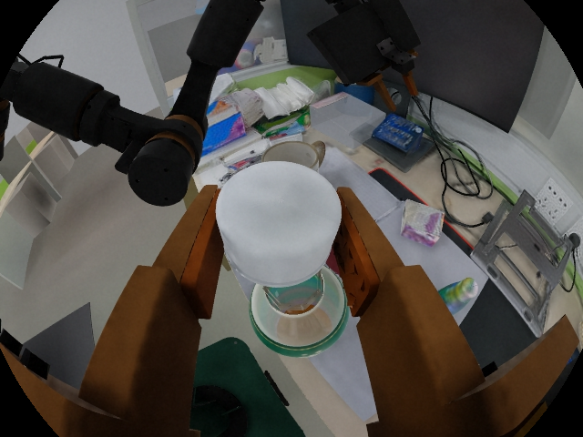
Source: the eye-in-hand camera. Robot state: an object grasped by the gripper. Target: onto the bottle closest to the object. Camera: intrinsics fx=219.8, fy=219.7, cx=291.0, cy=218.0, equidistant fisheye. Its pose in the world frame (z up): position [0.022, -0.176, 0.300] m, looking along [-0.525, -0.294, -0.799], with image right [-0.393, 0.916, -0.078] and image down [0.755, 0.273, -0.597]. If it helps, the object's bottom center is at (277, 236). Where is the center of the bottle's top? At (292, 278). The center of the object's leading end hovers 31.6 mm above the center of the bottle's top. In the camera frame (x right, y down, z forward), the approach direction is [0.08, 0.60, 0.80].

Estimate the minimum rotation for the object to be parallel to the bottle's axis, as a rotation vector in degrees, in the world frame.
[8, 3, 0]
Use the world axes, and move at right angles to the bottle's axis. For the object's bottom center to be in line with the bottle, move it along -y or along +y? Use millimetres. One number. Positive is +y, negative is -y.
2
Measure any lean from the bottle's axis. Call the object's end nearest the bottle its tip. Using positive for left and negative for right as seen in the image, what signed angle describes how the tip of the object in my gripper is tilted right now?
8°
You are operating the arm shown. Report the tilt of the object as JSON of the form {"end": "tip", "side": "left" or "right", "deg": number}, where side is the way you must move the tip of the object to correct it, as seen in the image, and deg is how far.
{"end": "tip", "side": "right", "deg": 8}
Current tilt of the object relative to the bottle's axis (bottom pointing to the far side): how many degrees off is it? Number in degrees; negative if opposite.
2
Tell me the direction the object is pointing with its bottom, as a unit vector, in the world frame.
[0.06, -0.14, -0.99]
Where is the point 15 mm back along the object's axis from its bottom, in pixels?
(279, 201)
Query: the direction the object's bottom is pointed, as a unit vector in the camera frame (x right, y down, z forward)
[-0.07, 0.59, 0.80]
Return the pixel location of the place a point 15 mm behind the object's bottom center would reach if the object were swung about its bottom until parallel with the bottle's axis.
(269, 201)
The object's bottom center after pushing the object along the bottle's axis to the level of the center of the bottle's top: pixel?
(287, 277)
